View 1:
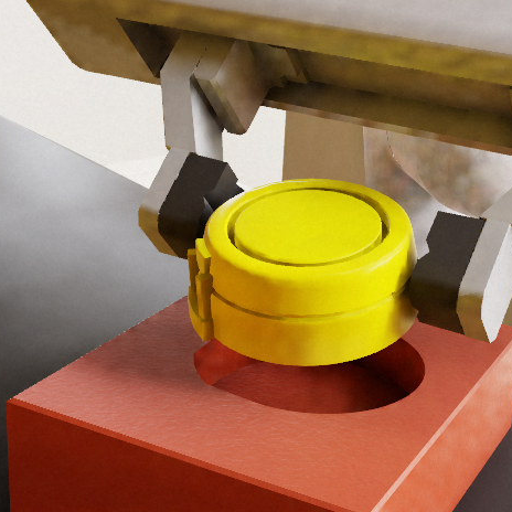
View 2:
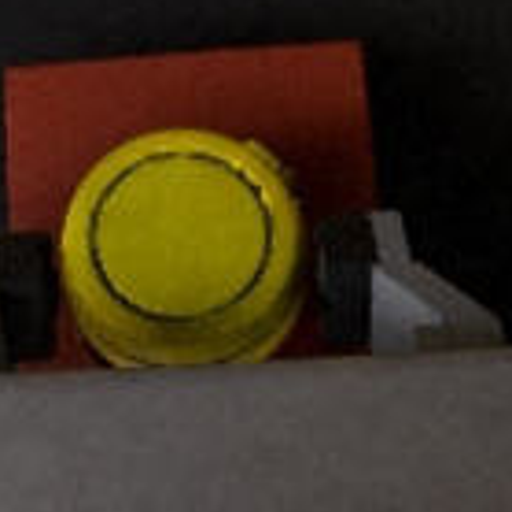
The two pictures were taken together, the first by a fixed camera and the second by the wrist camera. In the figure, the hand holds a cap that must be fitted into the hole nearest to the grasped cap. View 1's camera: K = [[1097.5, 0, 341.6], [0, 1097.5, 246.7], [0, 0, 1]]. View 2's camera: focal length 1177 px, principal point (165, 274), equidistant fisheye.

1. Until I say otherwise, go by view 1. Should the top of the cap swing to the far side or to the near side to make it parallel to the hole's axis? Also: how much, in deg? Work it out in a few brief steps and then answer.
If it were straight, the cap would be seen about 67° from end-on
It's seen about 56° from end-on
Its top leans 67 - 56 = 11° to the near side, so its leading end points to the far side
Final answer: far side, 11 deg

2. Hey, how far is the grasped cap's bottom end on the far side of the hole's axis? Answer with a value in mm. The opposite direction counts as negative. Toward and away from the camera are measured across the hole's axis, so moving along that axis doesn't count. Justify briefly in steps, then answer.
Leading end at (304, 303), hole at (310, 359)
Gap along the axis ≈ 12.0 mm
Pushed straight in, it lands at (301, 357)
Its miss has a component of 2.3 px to the far side
Scale that way ≈ 2.18 px/mm
Offset = 2.3 / 2.18 = 1.1 mm
Final answer: 1.1

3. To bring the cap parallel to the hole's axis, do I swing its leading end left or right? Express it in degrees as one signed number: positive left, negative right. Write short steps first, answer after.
Leading end at (304, 303)
10 mm back along its center line: (303, 260)
If it were straight, that would be at (308, 257)
The difference has a component of 4.2 px left
At about 5.08 px/mm, that's 4.2 / 5.08 = 0.8 mm
Its top leans asin(0.8 / 10) = 5° that way, so its leading end points right
Final answer: 5

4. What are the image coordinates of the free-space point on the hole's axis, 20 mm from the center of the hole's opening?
(316, 268)

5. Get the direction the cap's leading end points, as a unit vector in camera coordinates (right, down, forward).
[0.01, 0.86, 0.51]

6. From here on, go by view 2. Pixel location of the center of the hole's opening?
(182, 275)

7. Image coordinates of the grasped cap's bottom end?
(190, 265)

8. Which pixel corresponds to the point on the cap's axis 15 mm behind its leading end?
(186, 235)

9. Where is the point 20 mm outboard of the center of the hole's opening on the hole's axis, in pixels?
(177, 258)

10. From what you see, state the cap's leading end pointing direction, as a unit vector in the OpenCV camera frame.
[0.07, 0.34, 0.94]

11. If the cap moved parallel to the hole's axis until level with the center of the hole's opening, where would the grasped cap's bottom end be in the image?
(193, 275)
